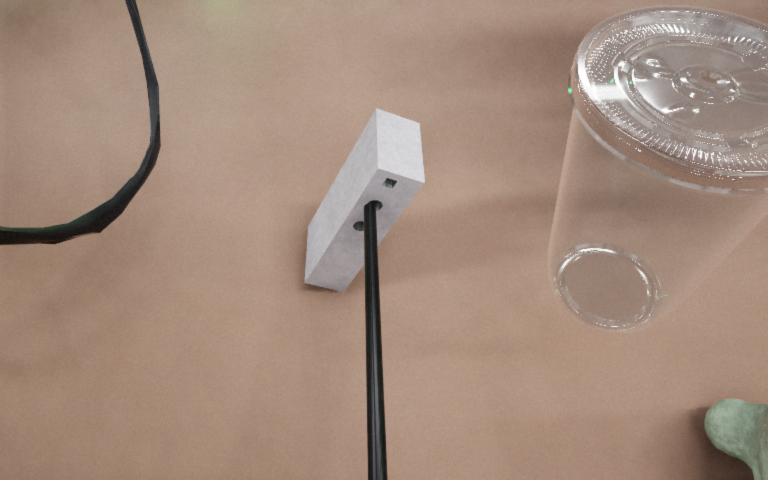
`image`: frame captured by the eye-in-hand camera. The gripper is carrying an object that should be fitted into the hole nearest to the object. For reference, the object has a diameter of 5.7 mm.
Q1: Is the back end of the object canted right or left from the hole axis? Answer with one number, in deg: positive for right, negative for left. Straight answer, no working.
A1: 0.5

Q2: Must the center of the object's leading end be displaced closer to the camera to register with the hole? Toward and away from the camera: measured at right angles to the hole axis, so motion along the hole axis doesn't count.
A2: No
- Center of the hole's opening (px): (374, 205)
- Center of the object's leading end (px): (369, 208)
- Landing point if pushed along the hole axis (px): (369, 202)
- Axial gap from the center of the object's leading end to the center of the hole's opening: 3.5 mm
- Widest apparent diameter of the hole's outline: 14 px
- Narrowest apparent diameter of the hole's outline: 10 px

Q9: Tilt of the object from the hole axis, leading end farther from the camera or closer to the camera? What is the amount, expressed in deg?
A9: 13.3° farther
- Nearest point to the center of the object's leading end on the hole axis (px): (374, 211)
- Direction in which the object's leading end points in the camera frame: [-0.04, -0.62, 0.78]
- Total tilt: 13.3°
